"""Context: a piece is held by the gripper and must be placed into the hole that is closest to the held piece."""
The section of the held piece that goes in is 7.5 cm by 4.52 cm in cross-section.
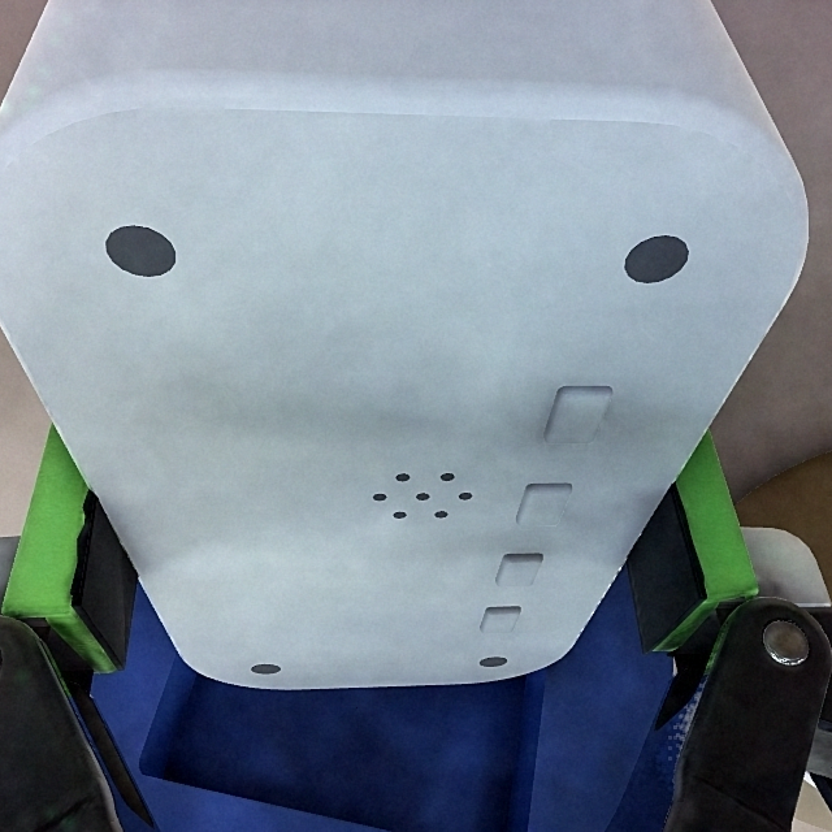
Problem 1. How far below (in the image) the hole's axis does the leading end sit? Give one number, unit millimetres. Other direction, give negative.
-20.9
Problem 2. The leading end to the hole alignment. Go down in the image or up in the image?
down
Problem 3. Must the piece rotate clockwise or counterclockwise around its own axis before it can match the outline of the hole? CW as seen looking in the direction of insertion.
clockwise
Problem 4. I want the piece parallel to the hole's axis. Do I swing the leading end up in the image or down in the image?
up
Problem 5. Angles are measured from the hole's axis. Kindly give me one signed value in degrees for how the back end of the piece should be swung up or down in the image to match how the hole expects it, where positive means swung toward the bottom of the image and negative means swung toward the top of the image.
+6.7°
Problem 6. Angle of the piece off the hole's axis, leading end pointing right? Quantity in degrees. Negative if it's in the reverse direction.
1.3
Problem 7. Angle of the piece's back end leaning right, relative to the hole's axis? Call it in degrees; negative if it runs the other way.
-1.3
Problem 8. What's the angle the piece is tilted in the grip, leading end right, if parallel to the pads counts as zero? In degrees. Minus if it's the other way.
-0.4
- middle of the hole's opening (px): (358, 688)
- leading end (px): (377, 588)
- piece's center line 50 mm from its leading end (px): (382, 471)
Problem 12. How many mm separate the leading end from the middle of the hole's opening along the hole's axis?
Can't tell exactly from nearly end-on: roughly 0 to 14 mm. A look from the side would settle it.
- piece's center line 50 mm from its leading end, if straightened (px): (388, 501)
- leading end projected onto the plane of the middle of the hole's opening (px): (377, 594)
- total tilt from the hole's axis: 6.8°
